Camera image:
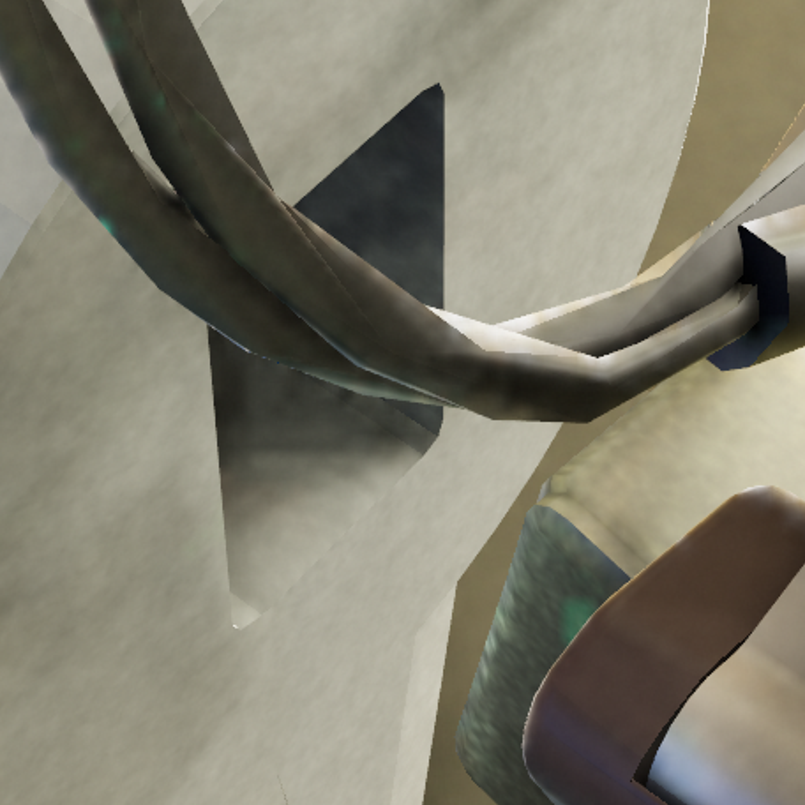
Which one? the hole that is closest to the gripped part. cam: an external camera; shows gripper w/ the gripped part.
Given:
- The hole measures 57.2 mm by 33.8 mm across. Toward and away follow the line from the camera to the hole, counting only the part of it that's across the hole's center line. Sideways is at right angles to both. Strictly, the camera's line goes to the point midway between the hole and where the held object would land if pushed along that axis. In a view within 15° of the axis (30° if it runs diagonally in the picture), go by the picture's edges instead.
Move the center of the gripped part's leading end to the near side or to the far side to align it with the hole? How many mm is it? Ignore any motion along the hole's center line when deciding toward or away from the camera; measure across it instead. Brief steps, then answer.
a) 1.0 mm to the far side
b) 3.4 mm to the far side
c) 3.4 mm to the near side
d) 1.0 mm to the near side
Leading end at (580, 532), hole at (335, 368)
Gap along the axis ≈ 29.0 mm
Pushed straight in, it lands at (346, 376)
Its miss has a component of 14.3 px to the far side
Scale that way ≈ 4.23 px/mm
Offset = 14.3 / 4.23 = 3.4 mm
Answer: c
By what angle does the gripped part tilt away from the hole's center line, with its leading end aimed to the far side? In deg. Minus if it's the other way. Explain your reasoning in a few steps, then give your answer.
Leading end at (580, 532)
10 mm back along its center line: (660, 603)
If it were straight, that would be at (666, 590)
The difference has a component of 2.8 px to the far side
At about 3.3 px/mm, that's 2.8 / 3.3 = 0.8 mm
Its rear end leans asin(0.8 / 10) = 5° that way, so its leading end points to the near side
Answer: -5
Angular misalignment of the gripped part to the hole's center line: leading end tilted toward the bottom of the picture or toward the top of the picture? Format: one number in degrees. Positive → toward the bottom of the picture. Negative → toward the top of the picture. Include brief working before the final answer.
Leading end at (580, 532)
10 mm back along its center line: (660, 603)
If it were straight, that would be at (666, 590)
The difference has a component of 14.6 px toward the bottom of the picture
At about 10.78 px/mm, that's 14.6 / 10.78 = 1.4 mm
Its rear end leans asin(1.4 / 10) = 8° that way, so its leading end points toward the top of the picture
Answer: -8
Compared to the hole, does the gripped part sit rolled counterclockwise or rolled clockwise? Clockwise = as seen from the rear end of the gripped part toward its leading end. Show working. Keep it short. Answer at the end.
Across its leading end, its midline runs from (473, 624) to (682, 445)
Matched to the hole, that would run from (473, 627) to (683, 442)
So it's rolled about 2° clockwise
Answer: Clockwise
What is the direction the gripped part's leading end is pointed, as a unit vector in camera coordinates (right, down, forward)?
[-0.69, -0.59, 0.42]
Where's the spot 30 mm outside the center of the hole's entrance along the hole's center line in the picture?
(578, 531)
